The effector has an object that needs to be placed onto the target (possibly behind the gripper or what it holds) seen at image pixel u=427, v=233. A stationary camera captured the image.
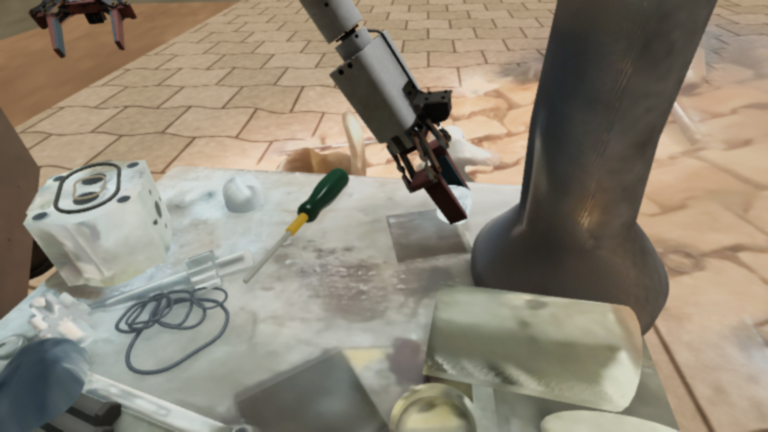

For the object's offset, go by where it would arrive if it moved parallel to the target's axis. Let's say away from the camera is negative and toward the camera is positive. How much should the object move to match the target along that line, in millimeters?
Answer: +26.8 mm

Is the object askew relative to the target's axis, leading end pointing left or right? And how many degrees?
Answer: Left, 4°

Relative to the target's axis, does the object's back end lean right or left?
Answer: Right

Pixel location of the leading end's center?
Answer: (452, 213)

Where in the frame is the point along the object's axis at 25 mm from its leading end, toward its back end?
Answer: (455, 196)

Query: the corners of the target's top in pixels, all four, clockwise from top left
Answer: (385, 214), (452, 206), (475, 253), (398, 264)

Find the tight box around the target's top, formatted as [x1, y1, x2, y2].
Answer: [385, 206, 475, 264]

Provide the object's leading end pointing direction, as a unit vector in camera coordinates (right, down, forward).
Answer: [-0.03, 0.79, 0.62]

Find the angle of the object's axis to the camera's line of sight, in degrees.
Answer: 53°

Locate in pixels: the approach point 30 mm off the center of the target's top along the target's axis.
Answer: (428, 212)

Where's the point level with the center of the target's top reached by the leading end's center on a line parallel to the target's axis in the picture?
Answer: (452, 220)

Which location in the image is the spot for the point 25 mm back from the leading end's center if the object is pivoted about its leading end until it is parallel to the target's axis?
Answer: (454, 196)
